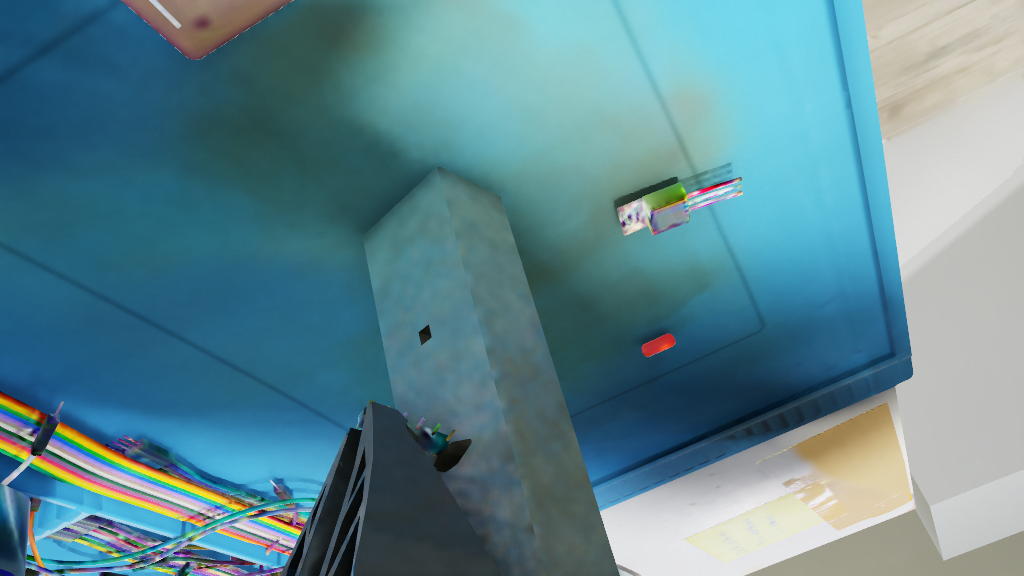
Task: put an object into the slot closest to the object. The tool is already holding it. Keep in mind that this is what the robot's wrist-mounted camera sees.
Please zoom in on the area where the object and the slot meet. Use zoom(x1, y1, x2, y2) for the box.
zoom(310, 330, 510, 530)
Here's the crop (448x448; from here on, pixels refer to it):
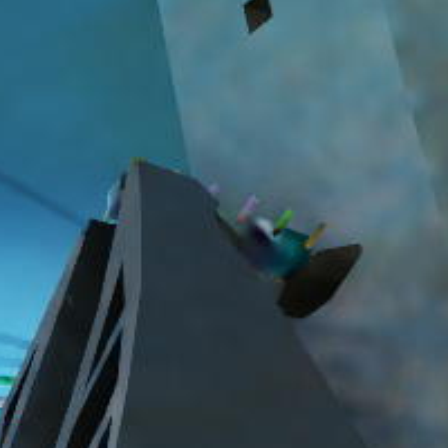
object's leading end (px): (311, 258)
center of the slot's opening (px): (318, 280)
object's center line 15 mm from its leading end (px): (139, 195)
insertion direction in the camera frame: [0.68, 0.27, 0.68]
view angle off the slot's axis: 48°
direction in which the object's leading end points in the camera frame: [0.80, 0.39, 0.46]
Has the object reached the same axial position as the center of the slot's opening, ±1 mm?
yes
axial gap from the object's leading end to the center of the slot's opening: 0.6 mm
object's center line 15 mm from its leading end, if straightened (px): (157, 227)
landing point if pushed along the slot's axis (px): (317, 259)
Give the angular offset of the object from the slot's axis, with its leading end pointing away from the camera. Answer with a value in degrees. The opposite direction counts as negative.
-14
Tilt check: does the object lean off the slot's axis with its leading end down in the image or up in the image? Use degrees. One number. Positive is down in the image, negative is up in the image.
8
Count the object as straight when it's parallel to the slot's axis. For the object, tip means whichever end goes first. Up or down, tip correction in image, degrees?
Up 8°
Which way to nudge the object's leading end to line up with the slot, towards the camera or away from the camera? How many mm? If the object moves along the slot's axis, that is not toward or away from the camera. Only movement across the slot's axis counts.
towards, 0.6 mm
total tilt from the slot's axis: 16°
